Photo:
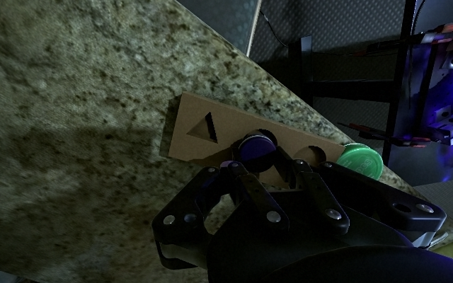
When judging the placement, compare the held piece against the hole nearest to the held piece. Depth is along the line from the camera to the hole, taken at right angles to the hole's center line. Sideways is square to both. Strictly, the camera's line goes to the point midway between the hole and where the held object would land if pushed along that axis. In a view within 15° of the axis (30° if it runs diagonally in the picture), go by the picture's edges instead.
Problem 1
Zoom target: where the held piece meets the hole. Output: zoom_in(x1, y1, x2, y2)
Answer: zoom_in(210, 110, 310, 210)
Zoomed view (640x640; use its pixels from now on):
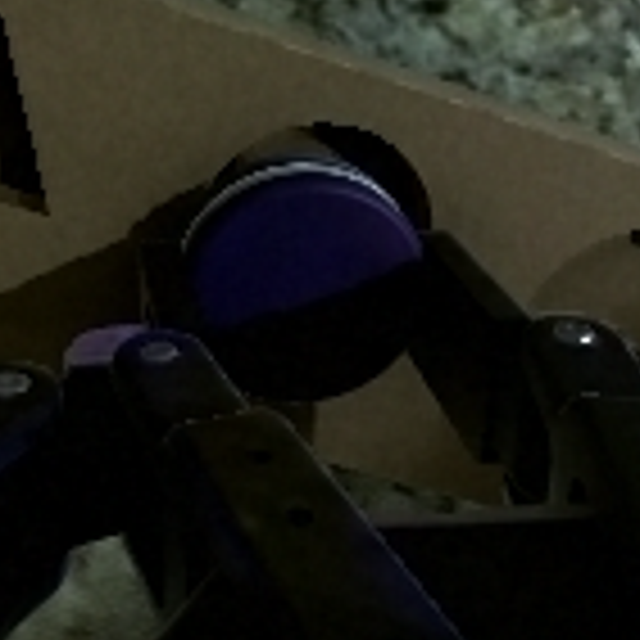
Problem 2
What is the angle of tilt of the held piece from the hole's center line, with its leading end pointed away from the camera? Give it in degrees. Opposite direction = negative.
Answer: 0
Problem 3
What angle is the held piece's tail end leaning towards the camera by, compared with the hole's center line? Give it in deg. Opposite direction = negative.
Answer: 0
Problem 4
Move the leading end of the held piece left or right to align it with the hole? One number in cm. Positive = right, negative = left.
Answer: 0.57
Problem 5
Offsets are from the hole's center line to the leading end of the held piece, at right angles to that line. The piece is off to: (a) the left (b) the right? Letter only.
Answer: a
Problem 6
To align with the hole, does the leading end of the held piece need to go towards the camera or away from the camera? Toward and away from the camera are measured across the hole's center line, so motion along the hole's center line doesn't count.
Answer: towards
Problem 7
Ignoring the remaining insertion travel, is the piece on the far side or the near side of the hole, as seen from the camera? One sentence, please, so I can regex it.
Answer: It is on the far side.
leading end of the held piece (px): (288, 263)
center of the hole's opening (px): (313, 238)
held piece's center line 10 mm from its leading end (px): (300, 287)
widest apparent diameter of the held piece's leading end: 236 px
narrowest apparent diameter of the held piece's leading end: 209 px
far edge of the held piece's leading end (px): (337, 351)
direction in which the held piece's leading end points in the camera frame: [-0.02, -0.34, 0.94]
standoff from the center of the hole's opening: 0.06 cm
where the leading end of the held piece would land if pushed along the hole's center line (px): (287, 261)
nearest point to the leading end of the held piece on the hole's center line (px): (313, 239)
